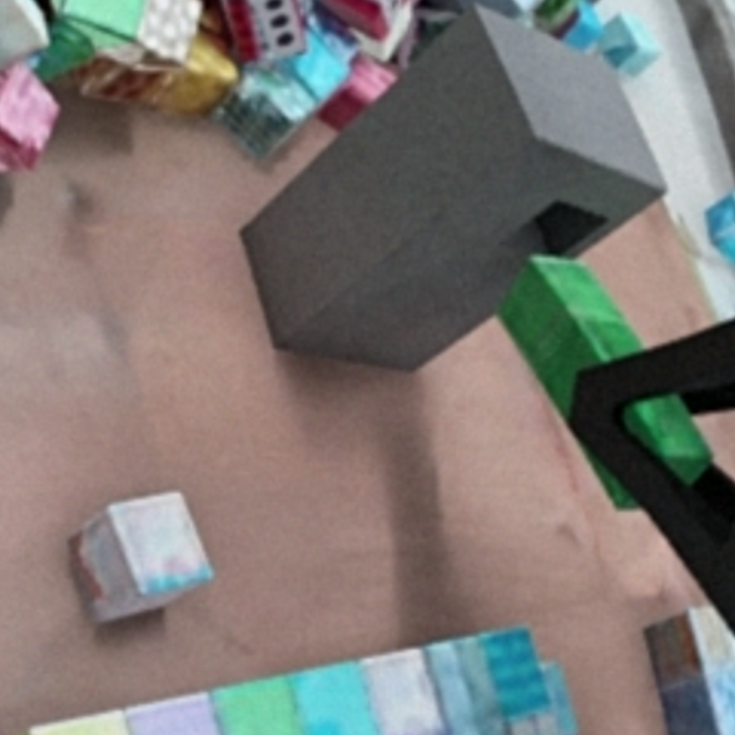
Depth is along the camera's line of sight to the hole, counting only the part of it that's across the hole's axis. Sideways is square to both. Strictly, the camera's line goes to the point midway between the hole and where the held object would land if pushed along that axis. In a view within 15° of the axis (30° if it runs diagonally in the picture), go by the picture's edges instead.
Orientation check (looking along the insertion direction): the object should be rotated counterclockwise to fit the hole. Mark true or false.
False

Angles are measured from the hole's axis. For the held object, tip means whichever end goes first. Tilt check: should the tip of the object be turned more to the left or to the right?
right

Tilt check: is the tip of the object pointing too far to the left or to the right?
left

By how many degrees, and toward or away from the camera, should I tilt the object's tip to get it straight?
7 degrees, toward the camera.

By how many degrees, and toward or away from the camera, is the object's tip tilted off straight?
7 degrees, away from the camera.

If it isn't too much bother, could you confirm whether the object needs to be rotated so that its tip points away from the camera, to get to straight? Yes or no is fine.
No

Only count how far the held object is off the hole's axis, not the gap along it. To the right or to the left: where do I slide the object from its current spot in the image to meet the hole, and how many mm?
To the right, 9 mm

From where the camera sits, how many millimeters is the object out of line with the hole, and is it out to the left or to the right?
9 mm, to the left

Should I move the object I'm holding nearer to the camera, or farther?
I should move it nearer.

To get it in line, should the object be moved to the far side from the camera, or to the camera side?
To the camera side, 5 mm.

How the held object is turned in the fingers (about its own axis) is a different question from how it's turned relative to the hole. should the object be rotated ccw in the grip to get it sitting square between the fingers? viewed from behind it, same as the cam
no

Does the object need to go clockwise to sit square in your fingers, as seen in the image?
Yes

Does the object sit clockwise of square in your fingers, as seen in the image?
No
